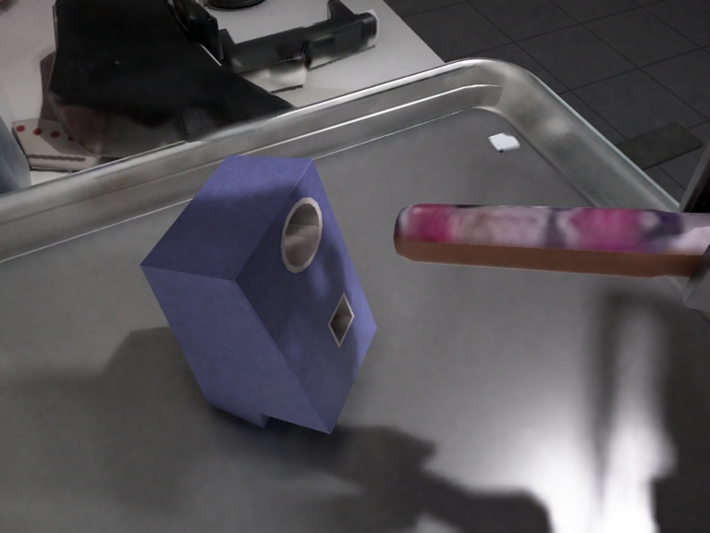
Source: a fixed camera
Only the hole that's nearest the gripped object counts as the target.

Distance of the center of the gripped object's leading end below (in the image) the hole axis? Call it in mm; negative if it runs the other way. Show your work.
Leading end at (401, 231), hole at (302, 235)
Gap along the axis ≈ 25.7 mm
Pushed straight in, it lands at (316, 223)
Its miss has a component of 13.3 px toward the top of the picture
Scale that way ≈ 3.61 px/mm
Offset = 13.3 / 3.61 = 3.7 mm
Answer: -3.7

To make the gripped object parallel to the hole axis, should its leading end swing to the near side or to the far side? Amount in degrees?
Far side, 2°

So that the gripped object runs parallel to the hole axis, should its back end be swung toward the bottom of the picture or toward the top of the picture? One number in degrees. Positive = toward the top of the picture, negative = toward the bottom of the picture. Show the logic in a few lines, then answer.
Leading end at (401, 231)
50 mm back along its center line: (611, 241)
If it were straight, that would be at (610, 253)
The difference has a component of 11.8 px toward the top of the picture
At about 4.49 px/mm, that's 11.8 / 4.49 = 2.6 mm
Its back end leans asin(2.6 / 50) = 3° that way, so its leading end points toward the bottom of the picture
Answer: -3

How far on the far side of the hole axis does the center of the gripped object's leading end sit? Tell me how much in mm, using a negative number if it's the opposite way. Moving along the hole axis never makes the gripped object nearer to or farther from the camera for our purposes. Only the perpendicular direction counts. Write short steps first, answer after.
Leading end at (401, 231), hole at (302, 235)
Gap along the axis ≈ 25.7 mm
Pushed straight in, it lands at (316, 223)
Its miss has a component of 12.5 px to the far side
Scale that way ≈ 1.85 px/mm
Offset = 12.5 / 1.85 = 6.8 mm
Answer: 6.8
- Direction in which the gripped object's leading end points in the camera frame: [-0.91, -0.07, 0.41]
